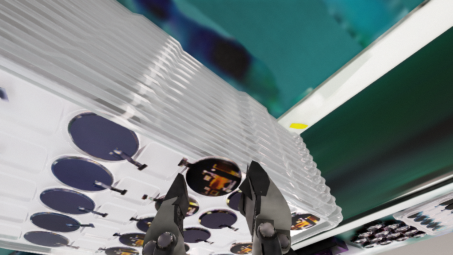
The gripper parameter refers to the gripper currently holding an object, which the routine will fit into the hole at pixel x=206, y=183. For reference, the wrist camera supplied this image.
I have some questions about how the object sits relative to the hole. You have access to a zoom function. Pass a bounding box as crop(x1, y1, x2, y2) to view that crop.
crop(160, 120, 290, 250)
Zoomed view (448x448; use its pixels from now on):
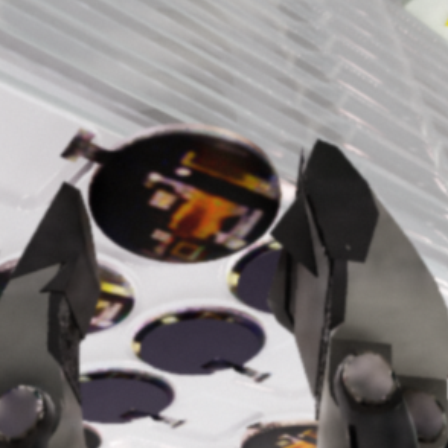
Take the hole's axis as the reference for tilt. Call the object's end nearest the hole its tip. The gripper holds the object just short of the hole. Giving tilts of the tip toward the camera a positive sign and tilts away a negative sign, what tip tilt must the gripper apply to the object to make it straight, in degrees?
+5.4°
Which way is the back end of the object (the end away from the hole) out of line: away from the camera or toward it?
Toward it
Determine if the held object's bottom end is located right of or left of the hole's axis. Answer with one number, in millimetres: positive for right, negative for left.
+6.1
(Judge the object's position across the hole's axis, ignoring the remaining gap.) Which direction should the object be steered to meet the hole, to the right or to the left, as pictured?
It should be steered to the left.
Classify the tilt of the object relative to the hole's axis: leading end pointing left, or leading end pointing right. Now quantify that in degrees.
1.3° right
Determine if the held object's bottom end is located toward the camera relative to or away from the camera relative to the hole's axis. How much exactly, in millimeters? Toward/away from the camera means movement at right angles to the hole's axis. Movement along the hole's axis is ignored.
19.0 mm toward
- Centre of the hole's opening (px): (160, 216)
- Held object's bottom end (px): (185, 193)
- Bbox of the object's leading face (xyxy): [88, 121, 280, 254]
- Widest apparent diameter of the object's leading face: 191 px
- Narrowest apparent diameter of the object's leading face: 133 px
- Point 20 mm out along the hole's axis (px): (158, 288)
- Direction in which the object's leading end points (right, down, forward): [-0.04, -0.55, 0.84]
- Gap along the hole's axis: 6.6 mm
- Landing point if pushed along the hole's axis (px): (185, 171)
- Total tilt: 5.5°
